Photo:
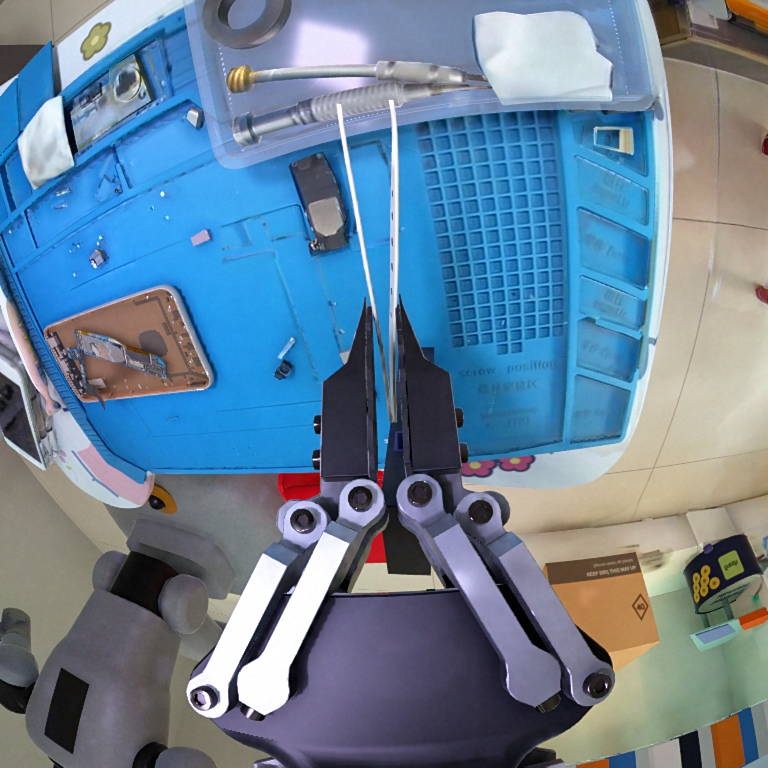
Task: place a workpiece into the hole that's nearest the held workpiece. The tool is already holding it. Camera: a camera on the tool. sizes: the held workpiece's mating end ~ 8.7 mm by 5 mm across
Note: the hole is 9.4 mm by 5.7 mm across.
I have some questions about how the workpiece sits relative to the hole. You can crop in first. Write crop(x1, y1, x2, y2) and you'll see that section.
crop(310, 330, 450, 470)
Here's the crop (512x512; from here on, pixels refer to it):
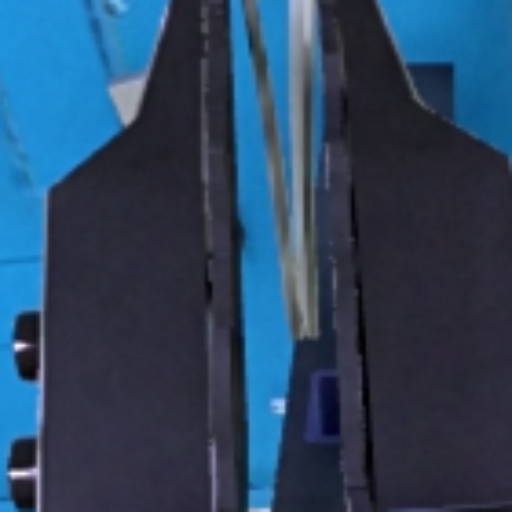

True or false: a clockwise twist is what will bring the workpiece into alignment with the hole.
True

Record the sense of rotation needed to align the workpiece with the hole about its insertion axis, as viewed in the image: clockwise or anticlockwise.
clockwise

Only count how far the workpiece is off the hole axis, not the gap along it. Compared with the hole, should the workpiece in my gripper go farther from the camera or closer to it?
It should go closer to the camera.

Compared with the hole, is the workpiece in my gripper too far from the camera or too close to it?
It's too far from the camera.

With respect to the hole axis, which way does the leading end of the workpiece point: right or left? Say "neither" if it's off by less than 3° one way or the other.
neither
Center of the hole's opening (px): (340, 406)
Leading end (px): (300, 317)
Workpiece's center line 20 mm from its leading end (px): (288, 156)
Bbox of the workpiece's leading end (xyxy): [282, 293, 319, 341]
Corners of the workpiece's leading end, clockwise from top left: (282, 297), (310, 293), (319, 338), (291, 341)
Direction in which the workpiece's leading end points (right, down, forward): [0.07, 0.83, 0.56]
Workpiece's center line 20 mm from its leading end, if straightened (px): (288, 158)
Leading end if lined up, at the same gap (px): (336, 324)
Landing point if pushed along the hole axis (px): (307, 398)
